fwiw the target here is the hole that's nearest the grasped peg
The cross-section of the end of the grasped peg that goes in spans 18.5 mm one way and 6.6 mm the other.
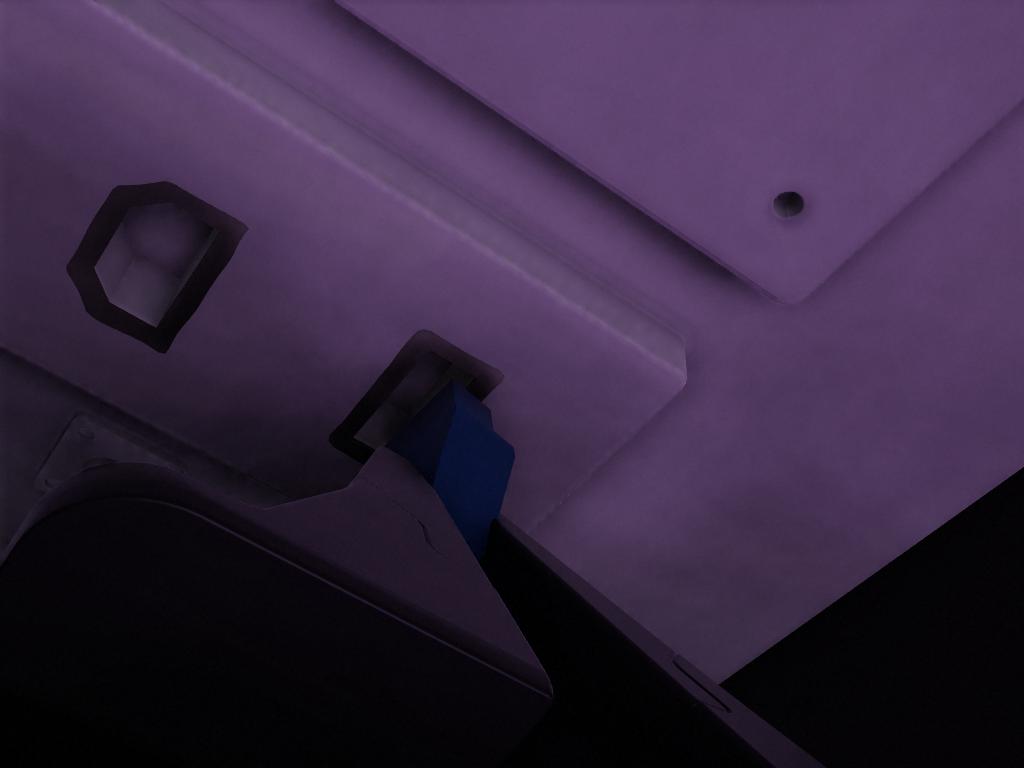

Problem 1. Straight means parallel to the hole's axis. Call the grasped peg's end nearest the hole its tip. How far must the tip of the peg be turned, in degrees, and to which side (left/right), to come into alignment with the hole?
6 degrees, right
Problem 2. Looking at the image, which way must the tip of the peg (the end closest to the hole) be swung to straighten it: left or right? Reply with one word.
right
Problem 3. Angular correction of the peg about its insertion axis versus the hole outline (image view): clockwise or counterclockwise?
counterclockwise
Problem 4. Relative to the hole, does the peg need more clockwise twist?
No.
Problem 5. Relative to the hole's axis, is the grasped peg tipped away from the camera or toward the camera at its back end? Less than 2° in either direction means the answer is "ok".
Toward
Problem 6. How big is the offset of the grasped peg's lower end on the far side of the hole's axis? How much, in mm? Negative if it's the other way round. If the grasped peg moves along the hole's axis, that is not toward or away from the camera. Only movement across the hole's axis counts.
0.4
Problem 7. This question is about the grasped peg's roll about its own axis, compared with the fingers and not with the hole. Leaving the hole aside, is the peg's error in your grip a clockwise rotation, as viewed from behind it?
Yes
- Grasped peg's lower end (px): (421, 443)
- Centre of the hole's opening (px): (412, 410)
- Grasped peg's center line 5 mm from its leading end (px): (422, 463)
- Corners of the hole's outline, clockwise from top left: (429, 348), (479, 378), (396, 467), (348, 440)
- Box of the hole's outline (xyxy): [348, 348, 479, 467]
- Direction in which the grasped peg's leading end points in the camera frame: [-0.09, -0.44, 0.89]
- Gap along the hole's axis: 5.5 mm
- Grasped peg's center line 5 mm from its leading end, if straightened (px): (416, 470)
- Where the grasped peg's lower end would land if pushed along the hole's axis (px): (426, 415)
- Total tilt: 15°
